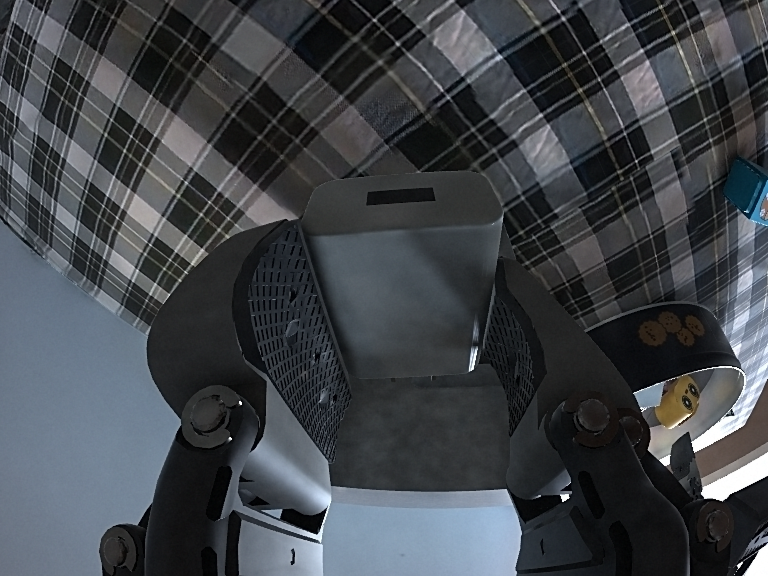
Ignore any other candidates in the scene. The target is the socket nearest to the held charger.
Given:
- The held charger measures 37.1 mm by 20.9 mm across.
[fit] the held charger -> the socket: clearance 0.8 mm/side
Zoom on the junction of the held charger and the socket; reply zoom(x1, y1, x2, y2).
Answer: zoom(170, 90, 580, 500)
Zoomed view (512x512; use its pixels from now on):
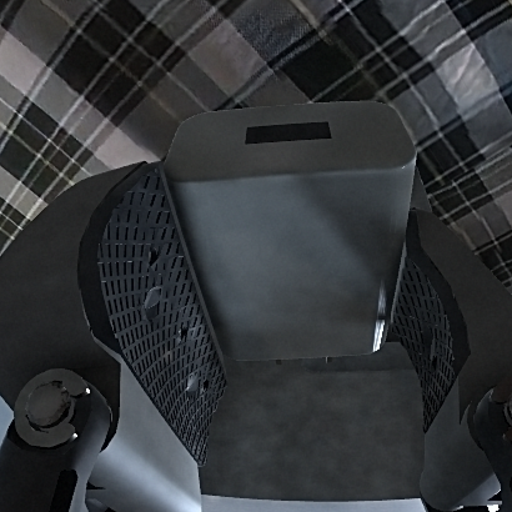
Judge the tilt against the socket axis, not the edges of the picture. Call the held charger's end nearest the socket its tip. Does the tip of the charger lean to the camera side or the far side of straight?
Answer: It leans to the far side, by 2°.
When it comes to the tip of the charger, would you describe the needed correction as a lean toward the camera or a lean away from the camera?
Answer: Toward
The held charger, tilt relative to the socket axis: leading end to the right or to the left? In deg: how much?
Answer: 1° left
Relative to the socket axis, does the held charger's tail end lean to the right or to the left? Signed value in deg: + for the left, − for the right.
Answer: -1
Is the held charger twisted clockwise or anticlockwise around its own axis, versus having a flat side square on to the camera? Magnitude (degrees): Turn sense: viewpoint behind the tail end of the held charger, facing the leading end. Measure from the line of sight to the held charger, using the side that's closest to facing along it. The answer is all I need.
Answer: 1° clockwise
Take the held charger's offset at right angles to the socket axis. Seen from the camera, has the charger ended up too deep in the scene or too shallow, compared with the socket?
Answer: Too shallow
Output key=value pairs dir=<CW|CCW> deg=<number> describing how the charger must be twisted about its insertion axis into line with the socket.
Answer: dir=CW deg=4
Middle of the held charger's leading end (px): [304, 356]
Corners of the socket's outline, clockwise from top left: [299, 308], [424, 305], [436, 368], [296, 372]
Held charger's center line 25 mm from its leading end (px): [300, 295]
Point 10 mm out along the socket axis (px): [367, 316]
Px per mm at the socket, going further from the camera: 2.8
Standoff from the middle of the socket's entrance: 8.2 mm
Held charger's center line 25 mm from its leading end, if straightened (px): [298, 292]
